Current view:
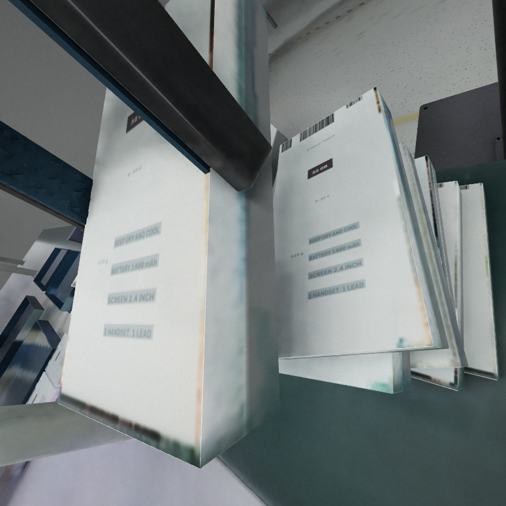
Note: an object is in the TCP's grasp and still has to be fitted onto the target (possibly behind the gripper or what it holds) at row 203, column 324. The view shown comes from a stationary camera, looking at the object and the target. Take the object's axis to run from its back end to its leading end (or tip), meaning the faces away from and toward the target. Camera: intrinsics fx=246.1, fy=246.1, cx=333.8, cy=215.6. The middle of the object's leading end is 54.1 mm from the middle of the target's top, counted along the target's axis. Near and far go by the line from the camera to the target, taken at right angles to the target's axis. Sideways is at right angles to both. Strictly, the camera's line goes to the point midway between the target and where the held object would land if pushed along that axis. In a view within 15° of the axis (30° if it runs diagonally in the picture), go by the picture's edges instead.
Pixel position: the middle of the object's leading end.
(199, 196)
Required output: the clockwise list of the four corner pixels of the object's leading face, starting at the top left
(160, 93), (266, 7), (280, 410), (134, 378)
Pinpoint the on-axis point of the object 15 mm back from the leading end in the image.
(162, 187)
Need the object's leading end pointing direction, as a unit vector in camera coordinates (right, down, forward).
[0.50, 0.16, 0.85]
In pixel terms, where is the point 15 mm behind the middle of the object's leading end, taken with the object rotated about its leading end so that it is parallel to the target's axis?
(164, 178)
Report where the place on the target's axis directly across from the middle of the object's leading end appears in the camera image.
(250, 144)
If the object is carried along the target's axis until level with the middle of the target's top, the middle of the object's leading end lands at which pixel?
(283, 238)
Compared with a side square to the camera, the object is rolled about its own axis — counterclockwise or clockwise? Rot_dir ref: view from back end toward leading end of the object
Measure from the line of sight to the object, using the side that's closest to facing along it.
counterclockwise
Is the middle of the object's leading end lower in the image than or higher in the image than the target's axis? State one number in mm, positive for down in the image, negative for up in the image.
30.7
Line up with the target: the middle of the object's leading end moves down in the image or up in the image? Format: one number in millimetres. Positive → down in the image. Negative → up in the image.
-30.7
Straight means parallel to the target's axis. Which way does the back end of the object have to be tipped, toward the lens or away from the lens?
Away from the lens
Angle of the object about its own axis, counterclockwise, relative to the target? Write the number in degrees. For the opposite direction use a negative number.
-6.5
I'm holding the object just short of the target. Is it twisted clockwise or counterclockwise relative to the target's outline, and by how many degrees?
Clockwise, 6.5 degrees.
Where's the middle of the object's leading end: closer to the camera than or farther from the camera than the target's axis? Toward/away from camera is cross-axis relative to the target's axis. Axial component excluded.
farther
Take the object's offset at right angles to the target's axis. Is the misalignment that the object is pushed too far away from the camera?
Yes
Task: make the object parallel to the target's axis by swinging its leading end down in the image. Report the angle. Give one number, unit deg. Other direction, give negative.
11.6
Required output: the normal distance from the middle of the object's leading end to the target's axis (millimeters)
33.4
